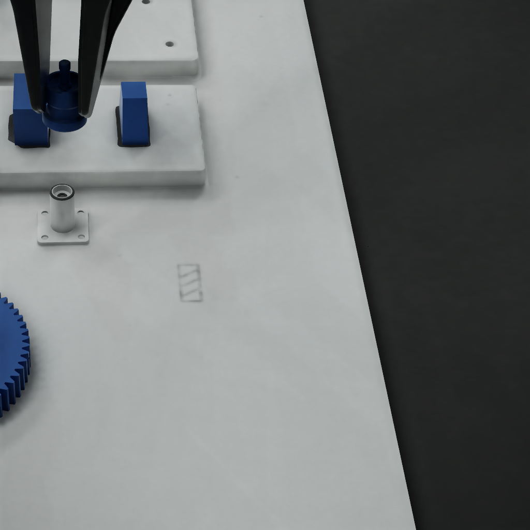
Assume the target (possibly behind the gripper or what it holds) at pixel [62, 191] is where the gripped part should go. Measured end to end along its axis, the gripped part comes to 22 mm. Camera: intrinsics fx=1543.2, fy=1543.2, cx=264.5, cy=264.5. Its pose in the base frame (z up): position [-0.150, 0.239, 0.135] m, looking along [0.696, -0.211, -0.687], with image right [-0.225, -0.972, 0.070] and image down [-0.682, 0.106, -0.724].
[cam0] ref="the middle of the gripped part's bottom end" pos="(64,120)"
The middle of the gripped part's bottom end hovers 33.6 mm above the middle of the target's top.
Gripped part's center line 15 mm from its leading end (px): (64,81)
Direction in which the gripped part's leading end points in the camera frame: [-0.08, 0.76, 0.64]
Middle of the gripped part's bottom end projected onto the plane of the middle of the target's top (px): (66,198)
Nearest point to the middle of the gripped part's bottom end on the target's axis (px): (59,112)
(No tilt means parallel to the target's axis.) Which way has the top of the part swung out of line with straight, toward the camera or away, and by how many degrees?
Away from the camera, 3°
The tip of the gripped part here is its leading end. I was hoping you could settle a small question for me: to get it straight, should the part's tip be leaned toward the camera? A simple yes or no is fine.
No
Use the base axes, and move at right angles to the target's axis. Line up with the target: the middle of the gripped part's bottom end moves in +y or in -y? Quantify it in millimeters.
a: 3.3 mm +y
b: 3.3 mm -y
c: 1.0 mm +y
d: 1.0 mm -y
c
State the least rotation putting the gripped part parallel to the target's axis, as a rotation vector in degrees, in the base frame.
[-1, -3, 0]
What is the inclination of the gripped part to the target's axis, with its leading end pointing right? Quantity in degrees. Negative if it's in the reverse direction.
-1
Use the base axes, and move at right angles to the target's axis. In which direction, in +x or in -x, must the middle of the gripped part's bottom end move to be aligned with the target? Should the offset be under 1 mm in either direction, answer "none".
+x
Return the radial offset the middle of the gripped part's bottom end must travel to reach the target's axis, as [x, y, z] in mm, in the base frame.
[4.1, 1.0, 0.0]
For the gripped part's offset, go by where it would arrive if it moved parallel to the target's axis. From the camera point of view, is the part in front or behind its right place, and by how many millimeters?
In front, 4.0 mm
